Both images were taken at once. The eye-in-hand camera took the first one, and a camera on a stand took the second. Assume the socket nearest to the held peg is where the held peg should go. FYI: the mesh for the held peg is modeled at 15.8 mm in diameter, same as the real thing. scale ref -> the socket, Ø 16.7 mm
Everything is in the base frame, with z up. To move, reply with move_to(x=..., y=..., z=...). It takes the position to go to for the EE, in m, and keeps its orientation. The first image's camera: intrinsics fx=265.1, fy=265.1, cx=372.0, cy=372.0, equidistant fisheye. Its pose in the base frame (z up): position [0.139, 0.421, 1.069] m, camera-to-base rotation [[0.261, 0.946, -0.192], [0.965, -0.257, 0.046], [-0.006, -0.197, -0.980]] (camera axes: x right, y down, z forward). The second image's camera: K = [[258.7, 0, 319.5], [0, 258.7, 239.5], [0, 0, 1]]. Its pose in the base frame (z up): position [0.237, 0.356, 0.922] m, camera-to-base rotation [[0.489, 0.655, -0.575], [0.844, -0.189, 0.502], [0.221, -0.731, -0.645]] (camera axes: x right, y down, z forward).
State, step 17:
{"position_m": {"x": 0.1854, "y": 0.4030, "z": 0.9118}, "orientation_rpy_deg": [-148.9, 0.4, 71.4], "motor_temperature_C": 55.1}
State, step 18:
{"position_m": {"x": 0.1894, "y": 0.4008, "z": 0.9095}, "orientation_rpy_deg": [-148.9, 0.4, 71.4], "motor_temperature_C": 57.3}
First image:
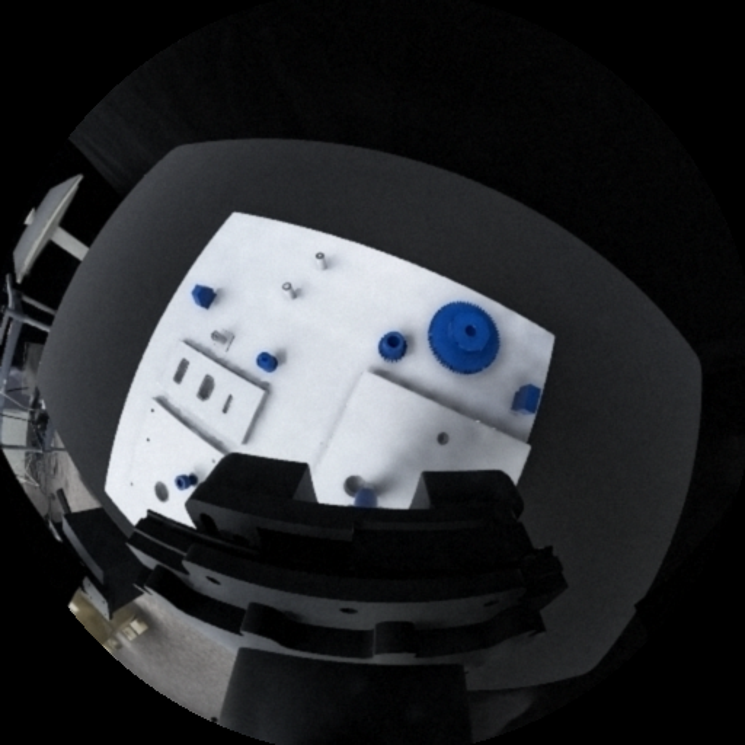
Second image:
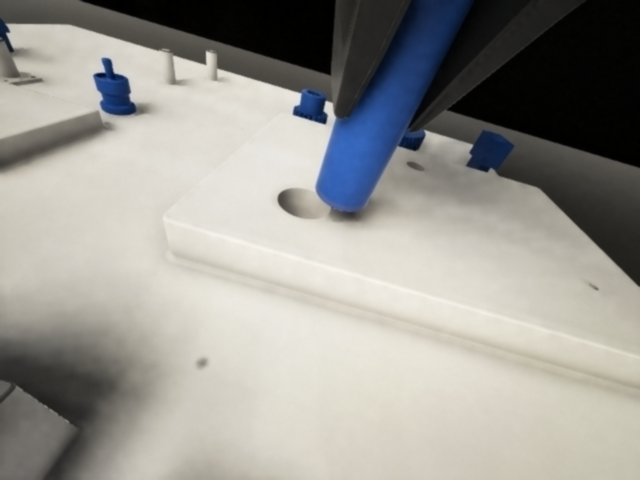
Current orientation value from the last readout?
[-148.9, 0.4, 71.4]

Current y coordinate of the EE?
0.4008 m

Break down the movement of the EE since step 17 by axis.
{"x": 0.0040, "y": -0.0022, "z": -0.0023}
